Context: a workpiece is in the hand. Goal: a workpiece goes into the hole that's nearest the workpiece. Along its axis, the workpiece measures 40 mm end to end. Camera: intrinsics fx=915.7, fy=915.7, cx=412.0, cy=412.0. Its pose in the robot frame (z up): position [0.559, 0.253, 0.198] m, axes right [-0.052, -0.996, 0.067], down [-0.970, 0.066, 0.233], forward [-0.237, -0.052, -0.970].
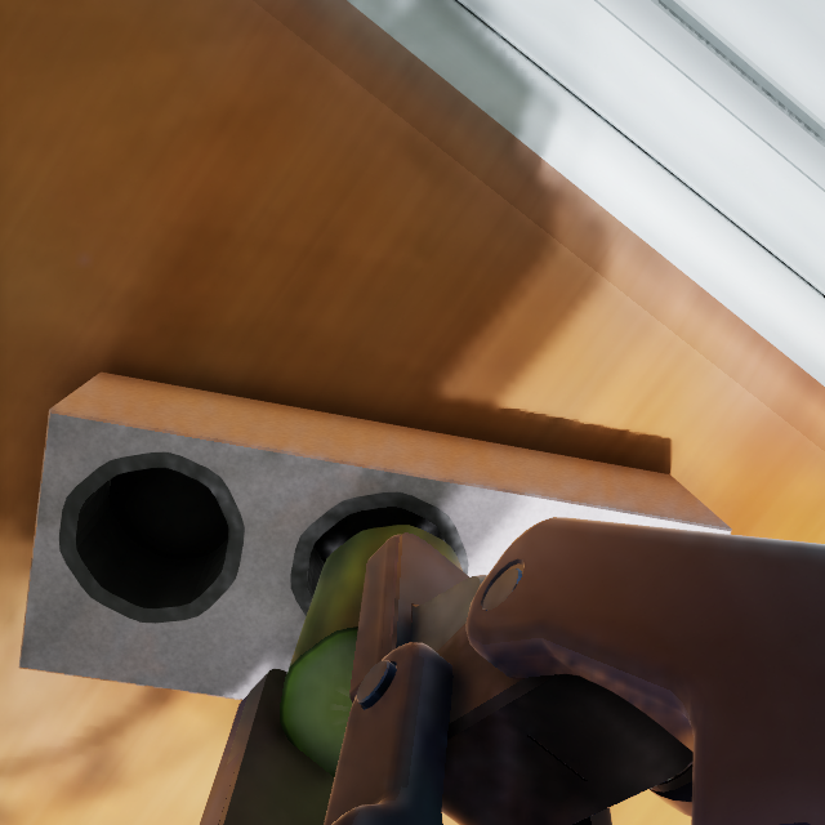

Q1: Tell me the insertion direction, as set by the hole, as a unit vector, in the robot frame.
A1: [0.00, 0.00, -1.00]
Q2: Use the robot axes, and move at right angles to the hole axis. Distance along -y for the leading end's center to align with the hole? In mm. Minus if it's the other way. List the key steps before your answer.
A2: Move right ≈ -1.9 mm, along [0.03, -1.00, 0.00]
Move farther from the camera ≈ -0.1 mm, along [-1.00, -0.03, 0.00]
y: -1.9 × -1.0 + -0.1 × -0.03 = 1.9 mm
=> -1.9
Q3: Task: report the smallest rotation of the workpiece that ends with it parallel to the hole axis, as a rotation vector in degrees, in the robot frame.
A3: [6, -1, 0]
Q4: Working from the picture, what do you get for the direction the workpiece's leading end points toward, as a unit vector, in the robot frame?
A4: [-0.02, -0.10, -0.99]
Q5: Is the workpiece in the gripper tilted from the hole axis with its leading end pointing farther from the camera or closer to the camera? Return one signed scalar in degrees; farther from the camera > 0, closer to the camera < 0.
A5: +2
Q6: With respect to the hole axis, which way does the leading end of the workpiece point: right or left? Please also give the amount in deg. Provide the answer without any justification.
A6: 6° right
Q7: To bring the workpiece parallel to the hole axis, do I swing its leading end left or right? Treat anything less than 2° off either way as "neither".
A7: Left
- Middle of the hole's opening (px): [381, 575]
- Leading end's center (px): [393, 595]
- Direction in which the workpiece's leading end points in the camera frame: [0.03, -0.22, 0.98]
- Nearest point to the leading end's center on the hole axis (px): [383, 595]
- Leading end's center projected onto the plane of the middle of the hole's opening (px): [391, 575]
